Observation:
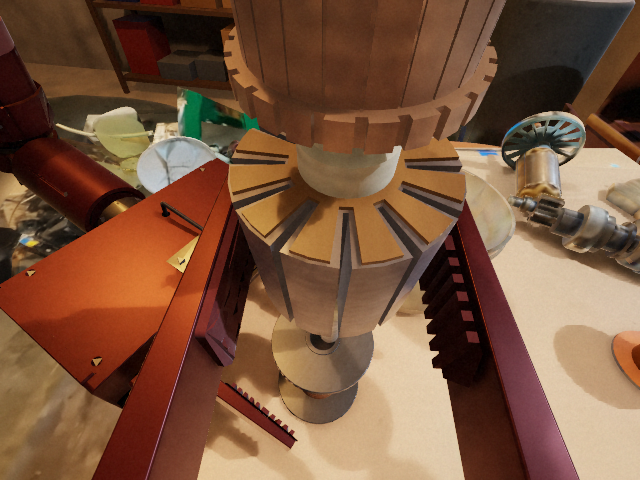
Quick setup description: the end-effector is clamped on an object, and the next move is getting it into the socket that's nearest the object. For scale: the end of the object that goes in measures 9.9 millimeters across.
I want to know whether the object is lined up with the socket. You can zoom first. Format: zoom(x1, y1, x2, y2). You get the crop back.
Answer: zoom(270, 260, 370, 360)
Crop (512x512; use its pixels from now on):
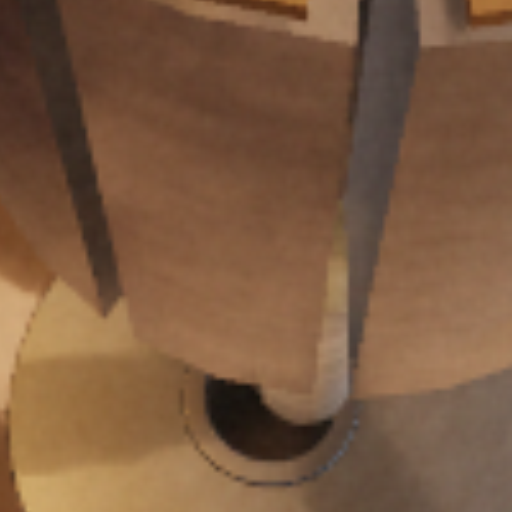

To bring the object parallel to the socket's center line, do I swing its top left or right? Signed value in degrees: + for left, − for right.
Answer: -1

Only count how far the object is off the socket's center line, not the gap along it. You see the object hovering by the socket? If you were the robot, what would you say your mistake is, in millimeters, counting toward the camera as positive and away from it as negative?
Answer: -1.8 mm

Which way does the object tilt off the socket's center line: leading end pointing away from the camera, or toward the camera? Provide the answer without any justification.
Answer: Away

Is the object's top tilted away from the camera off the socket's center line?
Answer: No
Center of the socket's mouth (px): [270, 396]
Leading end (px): [303, 377]
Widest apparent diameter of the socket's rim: 131 px
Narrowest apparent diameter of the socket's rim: 123 px
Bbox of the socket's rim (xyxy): [205, 336, 336, 460]
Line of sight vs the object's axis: 15°
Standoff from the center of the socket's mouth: 1.7 mm
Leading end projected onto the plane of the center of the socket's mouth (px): [302, 384]
